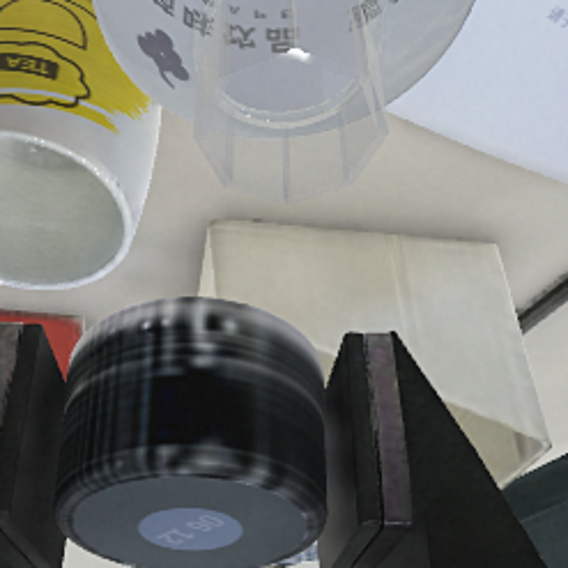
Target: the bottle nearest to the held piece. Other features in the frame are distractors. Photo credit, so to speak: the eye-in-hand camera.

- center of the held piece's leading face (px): (196, 378)
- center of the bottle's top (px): (290, 135)
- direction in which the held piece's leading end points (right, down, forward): [0.02, -0.81, 0.59]
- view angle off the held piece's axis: 55 degrees
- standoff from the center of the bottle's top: 3.20 cm
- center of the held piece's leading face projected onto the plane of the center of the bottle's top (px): (202, 193)

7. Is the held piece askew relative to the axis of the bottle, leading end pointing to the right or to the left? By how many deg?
0 degrees

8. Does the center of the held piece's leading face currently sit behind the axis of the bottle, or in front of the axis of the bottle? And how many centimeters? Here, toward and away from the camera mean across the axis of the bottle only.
behind, 1.07 cm

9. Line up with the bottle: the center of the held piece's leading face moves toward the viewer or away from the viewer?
toward

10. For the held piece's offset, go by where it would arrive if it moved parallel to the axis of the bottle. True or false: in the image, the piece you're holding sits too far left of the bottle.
True

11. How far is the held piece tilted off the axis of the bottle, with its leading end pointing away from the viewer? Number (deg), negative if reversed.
5

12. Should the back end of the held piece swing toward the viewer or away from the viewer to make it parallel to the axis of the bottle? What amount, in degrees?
away, 5 degrees
